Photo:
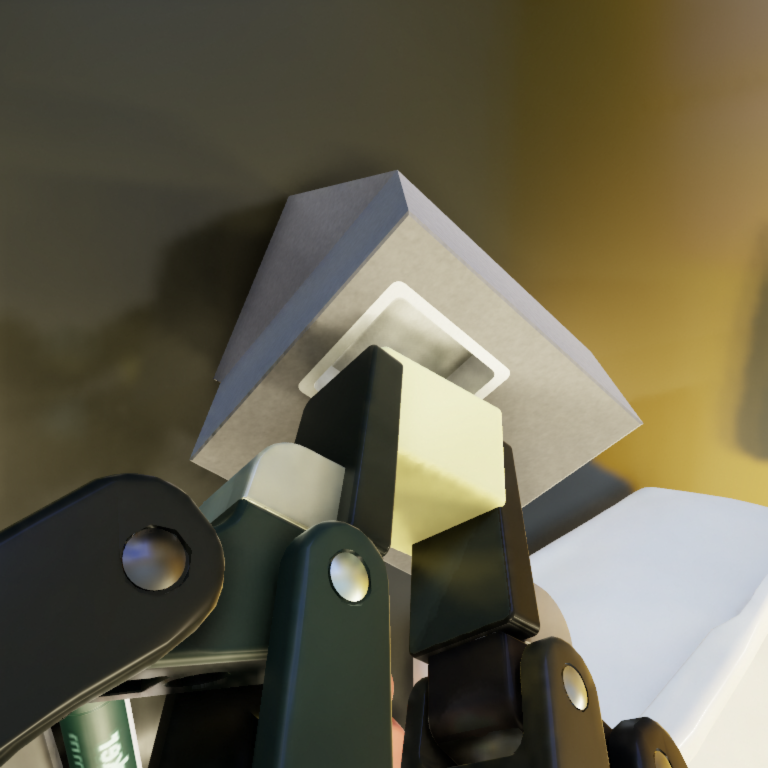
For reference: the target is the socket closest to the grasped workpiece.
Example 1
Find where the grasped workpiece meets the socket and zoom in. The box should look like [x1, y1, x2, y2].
[210, 270, 560, 620]
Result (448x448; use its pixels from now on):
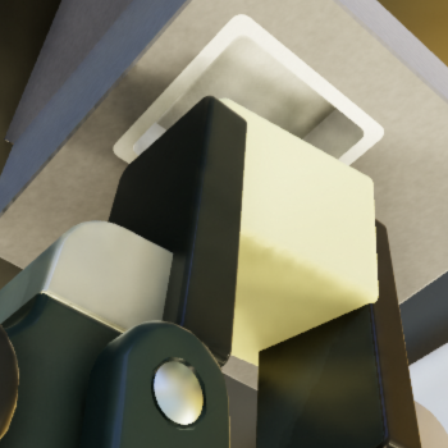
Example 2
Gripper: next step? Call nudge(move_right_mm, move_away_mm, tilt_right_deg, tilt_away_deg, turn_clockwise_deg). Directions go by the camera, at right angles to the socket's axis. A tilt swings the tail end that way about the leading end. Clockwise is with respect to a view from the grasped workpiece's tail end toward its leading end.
nudge(0.4, -2.9, 11, -9, 9)
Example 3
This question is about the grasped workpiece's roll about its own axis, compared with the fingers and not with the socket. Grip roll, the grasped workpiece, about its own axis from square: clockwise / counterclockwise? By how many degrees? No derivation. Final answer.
counterclockwise, 9°
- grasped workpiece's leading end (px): x=251, y=184
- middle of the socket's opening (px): x=248, y=141
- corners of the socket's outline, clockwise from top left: x=241, y=31, x=368, y=133, x=254, y=230, x=129, y=149
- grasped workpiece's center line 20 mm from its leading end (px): x=237, y=291
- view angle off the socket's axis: 34°
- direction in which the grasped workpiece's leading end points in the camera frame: [0.13, -0.70, 0.70]
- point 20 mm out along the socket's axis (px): x=258, y=219
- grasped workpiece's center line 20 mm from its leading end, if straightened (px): x=262, y=275
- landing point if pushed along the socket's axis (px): x=248, y=155
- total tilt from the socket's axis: 14°
